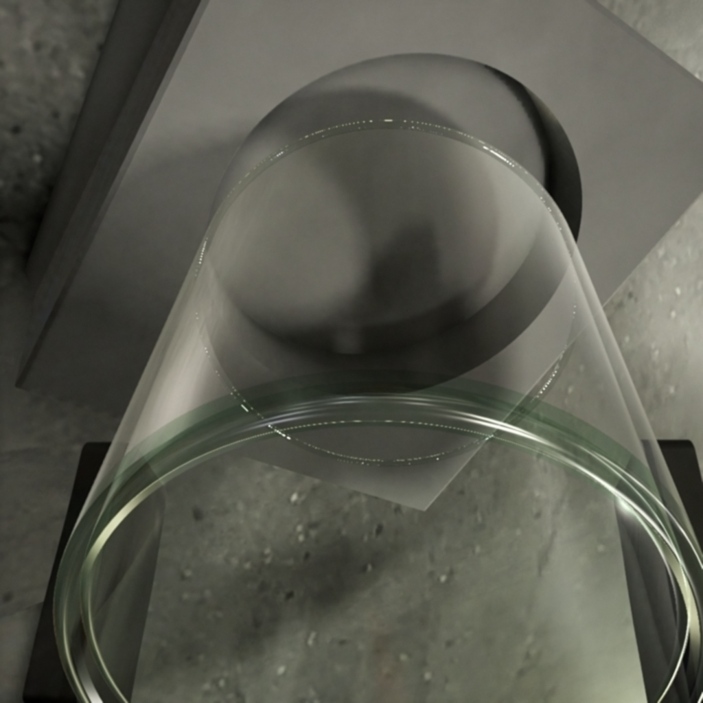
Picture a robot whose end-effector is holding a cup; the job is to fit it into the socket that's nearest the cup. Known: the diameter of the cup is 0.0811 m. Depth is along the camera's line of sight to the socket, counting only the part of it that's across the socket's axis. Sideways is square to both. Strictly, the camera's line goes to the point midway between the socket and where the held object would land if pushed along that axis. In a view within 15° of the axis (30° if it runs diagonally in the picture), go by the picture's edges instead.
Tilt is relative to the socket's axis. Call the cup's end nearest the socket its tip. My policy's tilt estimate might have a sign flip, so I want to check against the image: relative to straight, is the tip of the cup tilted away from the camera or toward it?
The tip is tilted away from the camera.
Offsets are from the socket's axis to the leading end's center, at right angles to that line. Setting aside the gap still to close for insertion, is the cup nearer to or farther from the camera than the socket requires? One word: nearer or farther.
farther
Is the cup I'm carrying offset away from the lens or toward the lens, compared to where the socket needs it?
It's offset away from the lens.
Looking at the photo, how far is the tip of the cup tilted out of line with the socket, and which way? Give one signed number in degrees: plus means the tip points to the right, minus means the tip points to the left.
10.0°
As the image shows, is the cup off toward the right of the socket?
No
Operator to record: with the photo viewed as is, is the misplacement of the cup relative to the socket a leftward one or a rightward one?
Leftward
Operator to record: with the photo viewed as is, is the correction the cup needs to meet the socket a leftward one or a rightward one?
Rightward
